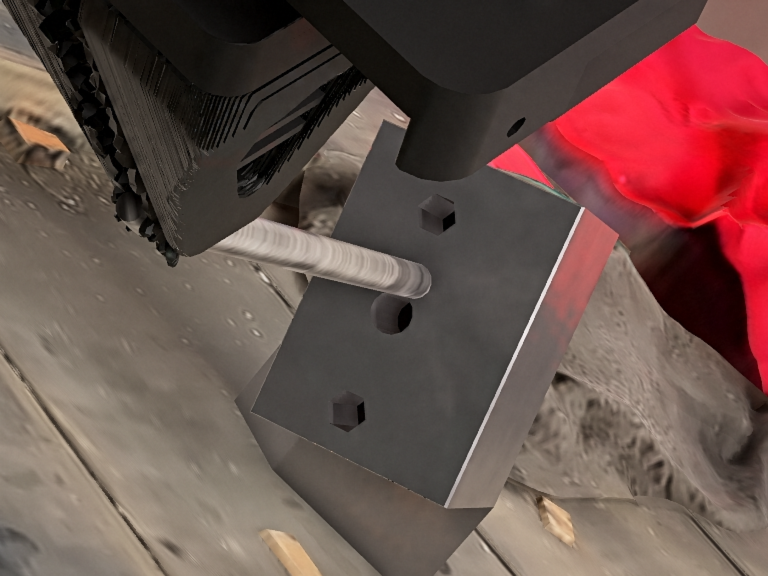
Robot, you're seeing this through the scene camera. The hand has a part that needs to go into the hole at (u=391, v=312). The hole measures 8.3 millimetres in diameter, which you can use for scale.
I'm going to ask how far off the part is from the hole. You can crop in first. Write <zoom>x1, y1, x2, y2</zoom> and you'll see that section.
<zoom>320, 180, 500, 360</zoom>
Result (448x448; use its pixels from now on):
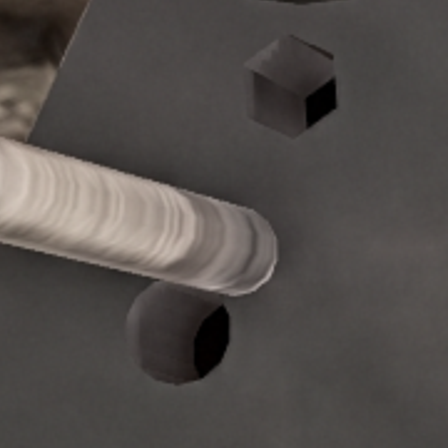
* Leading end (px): (234,251)
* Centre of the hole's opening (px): (177,330)
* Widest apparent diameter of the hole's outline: 110 px
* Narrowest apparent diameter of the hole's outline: 104 px
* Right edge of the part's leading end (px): (278,249)
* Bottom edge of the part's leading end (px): (235,296)
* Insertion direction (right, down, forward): [0.25, 0.09, 0.96]
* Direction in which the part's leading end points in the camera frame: [0.30, 0.07, 0.95]
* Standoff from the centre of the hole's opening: 2.1 mm
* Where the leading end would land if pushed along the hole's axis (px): (241,253)
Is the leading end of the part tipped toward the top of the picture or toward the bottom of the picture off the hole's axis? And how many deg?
1 deg up
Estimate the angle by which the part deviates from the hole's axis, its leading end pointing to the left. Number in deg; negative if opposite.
-3
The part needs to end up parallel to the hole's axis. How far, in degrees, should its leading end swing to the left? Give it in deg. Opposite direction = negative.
3
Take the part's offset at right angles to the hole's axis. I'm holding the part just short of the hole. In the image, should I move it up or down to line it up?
down
